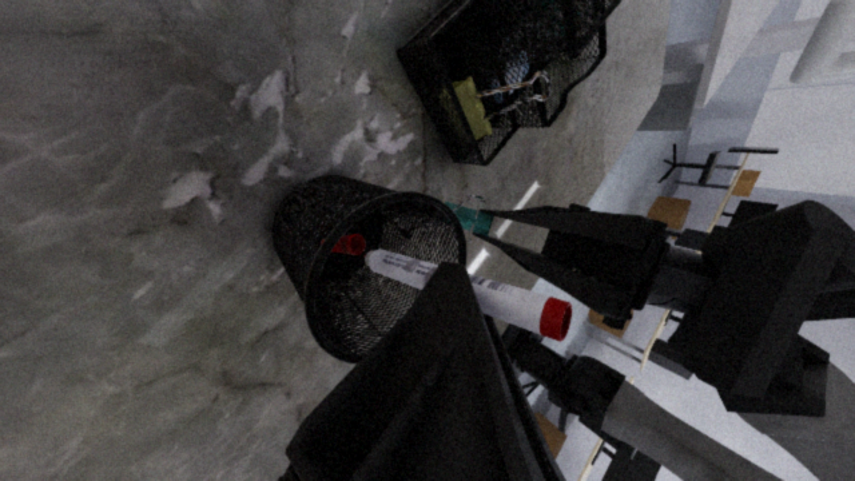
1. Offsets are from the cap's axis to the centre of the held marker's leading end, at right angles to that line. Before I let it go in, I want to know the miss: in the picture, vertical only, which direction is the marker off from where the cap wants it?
Down

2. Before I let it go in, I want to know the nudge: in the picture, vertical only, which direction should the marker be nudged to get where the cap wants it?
Up

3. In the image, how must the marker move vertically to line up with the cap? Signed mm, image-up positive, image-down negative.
+7.5 mm

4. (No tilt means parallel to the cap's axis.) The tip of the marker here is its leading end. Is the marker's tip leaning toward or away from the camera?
It's leaning away from the camera.

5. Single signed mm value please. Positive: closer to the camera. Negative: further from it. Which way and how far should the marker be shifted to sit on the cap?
-4.8

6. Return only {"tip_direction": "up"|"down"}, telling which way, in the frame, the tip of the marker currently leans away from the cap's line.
{"tip_direction": "up"}
